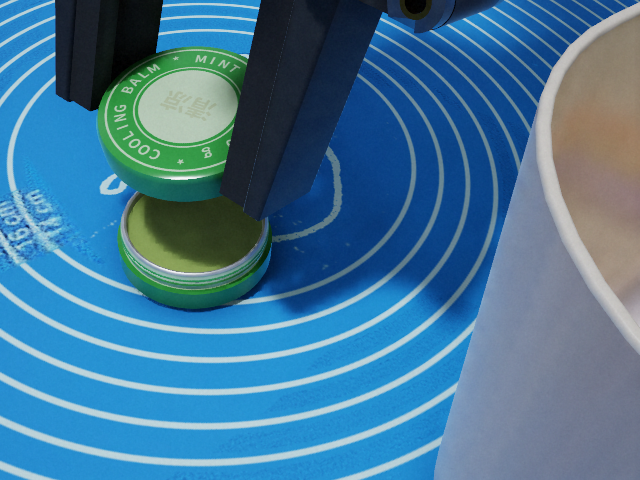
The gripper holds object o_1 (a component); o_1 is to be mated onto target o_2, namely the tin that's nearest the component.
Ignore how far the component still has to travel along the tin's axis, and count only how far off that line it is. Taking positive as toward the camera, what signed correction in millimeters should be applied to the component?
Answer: +5.2 mm

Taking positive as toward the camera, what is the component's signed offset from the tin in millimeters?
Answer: -5.2 mm

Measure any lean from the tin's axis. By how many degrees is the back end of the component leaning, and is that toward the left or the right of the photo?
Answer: 7°, toward the left.

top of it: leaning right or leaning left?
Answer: left

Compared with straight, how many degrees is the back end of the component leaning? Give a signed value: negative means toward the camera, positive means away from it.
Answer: -7°

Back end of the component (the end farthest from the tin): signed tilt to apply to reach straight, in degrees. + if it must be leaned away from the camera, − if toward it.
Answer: 7°

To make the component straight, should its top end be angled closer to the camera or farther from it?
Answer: It should be angled farther from the camera.
